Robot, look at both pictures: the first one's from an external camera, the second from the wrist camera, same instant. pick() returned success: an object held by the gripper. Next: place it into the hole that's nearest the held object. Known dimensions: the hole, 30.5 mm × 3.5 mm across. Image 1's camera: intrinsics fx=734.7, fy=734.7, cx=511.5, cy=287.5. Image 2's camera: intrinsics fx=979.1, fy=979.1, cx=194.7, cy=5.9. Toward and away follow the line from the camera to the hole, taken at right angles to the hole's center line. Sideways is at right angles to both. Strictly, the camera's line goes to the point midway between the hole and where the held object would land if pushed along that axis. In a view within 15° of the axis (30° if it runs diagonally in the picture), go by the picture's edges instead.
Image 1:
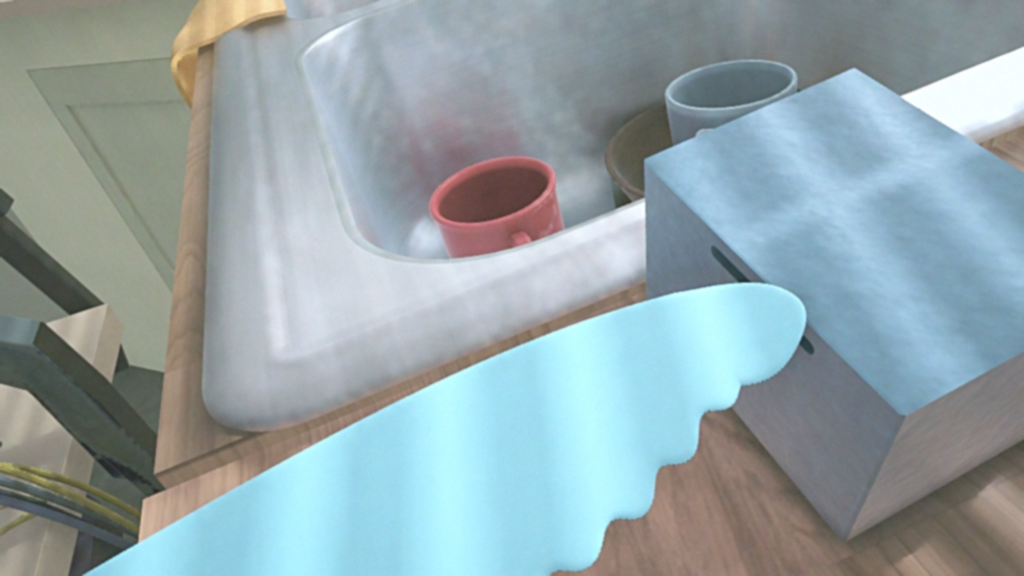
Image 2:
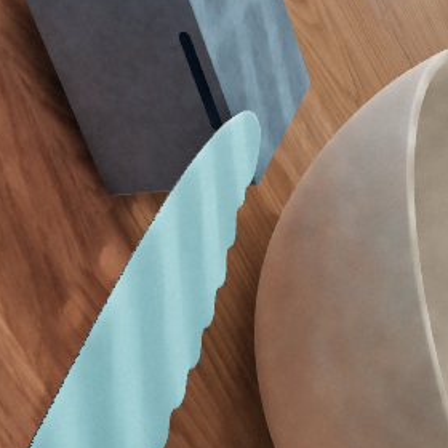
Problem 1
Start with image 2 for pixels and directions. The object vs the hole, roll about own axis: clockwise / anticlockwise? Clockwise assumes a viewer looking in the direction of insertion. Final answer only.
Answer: Clockwise

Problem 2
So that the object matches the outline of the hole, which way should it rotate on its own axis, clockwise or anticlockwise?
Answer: Anticlockwise

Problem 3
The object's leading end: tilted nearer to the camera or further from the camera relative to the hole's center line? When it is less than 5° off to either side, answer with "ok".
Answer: ok

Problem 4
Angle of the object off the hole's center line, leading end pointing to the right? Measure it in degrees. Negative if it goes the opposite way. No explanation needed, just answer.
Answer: -1

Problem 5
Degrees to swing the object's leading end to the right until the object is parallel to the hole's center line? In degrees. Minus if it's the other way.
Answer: +1
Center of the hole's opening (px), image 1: (758, 296)
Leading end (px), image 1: (797, 298)
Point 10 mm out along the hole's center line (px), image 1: (714, 318)
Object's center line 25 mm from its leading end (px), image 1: (668, 366)
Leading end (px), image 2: (257, 122)
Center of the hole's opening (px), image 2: (200, 82)
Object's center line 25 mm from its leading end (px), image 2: (226, 179)
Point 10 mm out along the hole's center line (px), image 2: (187, 101)
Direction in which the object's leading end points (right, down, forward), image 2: [0.35, -0.45, 0.82]
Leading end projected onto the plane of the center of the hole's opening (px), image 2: (261, 115)
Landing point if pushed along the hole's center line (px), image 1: (814, 290)
